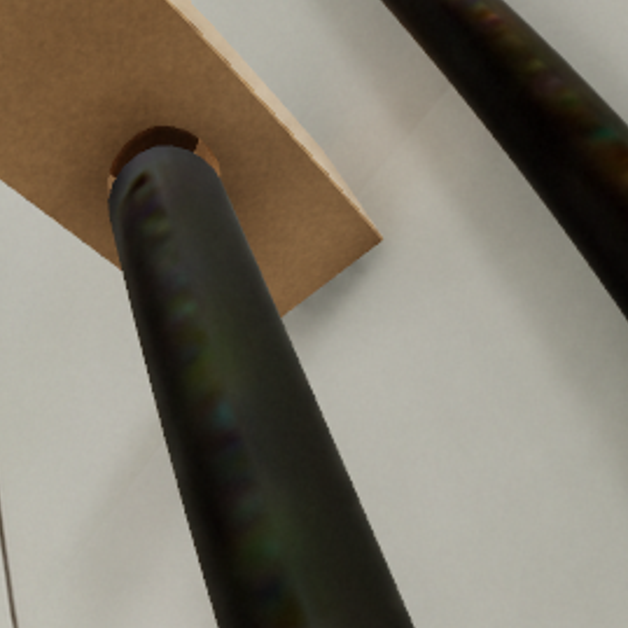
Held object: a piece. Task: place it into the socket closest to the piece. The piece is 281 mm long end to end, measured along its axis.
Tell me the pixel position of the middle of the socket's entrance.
(161, 178)

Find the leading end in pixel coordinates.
(163, 197)

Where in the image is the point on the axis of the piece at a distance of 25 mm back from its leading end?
(199, 304)

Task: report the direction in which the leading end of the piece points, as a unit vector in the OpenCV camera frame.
[-0.30, -0.72, 0.63]

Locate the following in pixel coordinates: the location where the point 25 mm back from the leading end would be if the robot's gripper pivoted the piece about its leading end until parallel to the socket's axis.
(204, 303)

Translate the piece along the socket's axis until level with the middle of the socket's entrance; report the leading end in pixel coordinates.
(151, 166)

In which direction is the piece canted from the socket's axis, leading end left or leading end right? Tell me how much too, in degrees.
right, 2°

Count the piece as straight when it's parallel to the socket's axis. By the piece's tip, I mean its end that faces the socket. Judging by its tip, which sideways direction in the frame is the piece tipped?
Right

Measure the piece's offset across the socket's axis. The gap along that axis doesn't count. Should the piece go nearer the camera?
No

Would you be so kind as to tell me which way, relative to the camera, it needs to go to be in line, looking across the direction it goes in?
Away from the camera
